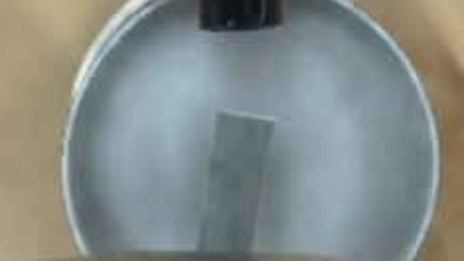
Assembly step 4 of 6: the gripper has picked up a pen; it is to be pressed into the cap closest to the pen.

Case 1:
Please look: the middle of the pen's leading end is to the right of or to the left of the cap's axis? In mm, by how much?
0 mm

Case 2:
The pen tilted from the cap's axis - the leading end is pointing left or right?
right
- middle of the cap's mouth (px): (242, 28)
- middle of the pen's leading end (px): (246, 115)
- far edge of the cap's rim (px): (242, 30)
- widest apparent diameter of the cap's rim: 68 px
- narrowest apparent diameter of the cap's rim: 3 px
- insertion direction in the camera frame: [-0.06, -0.99, -0.14]
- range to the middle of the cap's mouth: 15.5 cm
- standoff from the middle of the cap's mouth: 13 mm
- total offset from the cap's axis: 0 mm
